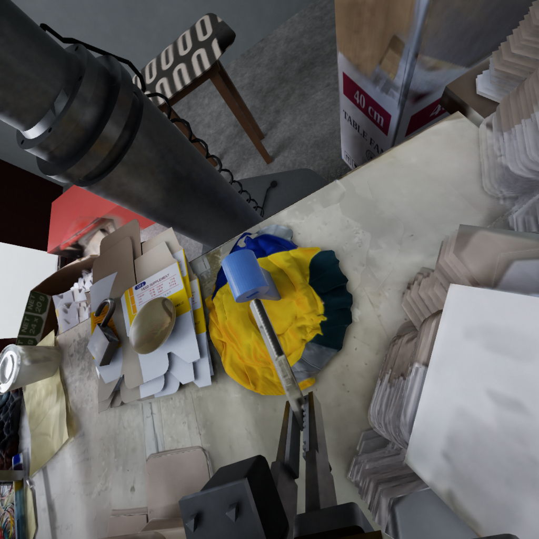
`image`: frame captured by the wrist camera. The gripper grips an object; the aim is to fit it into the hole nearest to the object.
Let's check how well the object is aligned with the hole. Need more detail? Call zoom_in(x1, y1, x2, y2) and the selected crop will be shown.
zoom_in(210, 270, 310, 370)
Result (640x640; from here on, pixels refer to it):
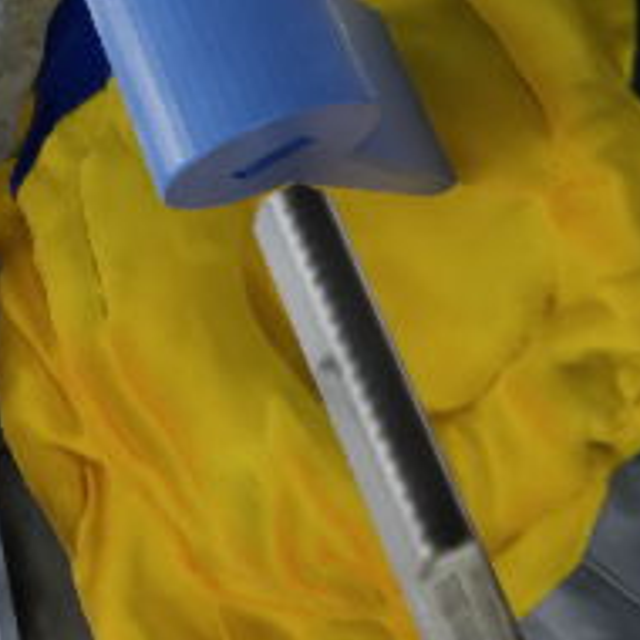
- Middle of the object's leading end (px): (284, 192)
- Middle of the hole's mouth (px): (273, 158)
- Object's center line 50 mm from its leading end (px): (443, 569)
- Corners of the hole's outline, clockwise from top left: (229, 176), (301, 136), (317, 139), (246, 179)
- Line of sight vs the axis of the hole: 74.1 degrees
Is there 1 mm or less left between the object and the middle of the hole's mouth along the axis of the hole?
No
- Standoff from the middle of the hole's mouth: 3 mm
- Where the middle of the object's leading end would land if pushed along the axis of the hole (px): (276, 173)
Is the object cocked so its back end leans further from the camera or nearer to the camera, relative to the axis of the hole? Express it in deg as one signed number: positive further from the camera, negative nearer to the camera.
0.9
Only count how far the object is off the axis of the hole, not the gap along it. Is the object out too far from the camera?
Yes
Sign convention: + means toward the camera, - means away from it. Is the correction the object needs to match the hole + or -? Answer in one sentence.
The correction is +.
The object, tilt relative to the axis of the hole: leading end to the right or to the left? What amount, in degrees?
Left, 0.6 degrees
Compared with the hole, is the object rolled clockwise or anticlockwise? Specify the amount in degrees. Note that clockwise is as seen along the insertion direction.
Anticlockwise, 1.0 degrees
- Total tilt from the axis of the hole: 1.1 degrees
